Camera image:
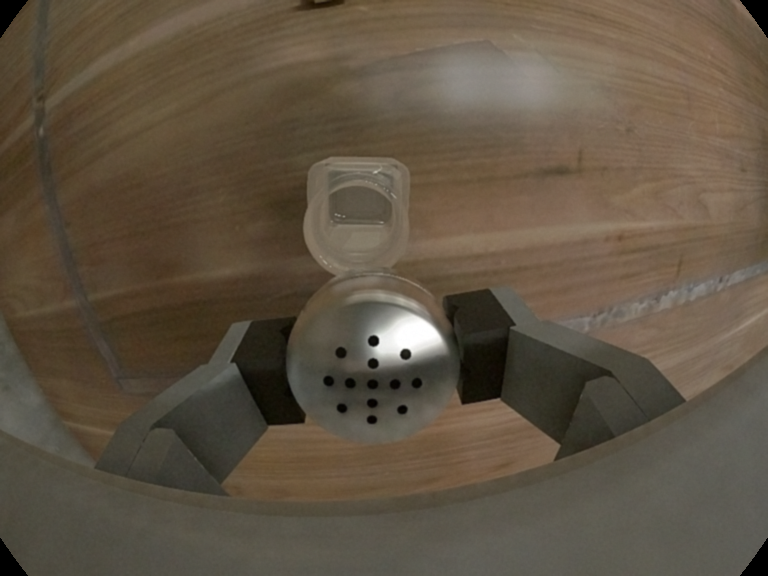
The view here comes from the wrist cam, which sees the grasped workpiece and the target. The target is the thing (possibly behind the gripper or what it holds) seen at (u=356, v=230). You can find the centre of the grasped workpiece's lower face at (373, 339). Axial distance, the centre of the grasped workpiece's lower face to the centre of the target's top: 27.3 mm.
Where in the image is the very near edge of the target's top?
(356, 176)
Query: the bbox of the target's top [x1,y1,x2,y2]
[303, 176, 409, 279]
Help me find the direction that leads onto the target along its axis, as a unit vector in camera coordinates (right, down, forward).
[-0.06, -0.41, 0.91]
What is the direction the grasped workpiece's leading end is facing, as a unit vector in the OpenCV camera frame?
[-0.02, -0.16, 0.99]
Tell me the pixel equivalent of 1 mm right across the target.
3.6
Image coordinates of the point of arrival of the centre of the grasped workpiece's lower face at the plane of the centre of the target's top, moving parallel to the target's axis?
(371, 289)
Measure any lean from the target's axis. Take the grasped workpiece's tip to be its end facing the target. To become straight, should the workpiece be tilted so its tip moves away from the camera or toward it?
It should be tilted so its tip moves toward the camera.
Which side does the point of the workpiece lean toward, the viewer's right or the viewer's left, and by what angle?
The viewer's right, 2.2°
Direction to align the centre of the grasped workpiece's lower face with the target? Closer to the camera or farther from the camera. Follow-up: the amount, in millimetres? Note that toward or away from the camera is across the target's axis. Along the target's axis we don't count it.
18.1 mm closer
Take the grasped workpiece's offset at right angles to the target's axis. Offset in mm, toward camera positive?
-18.1 mm
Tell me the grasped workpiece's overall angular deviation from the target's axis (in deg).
15.1
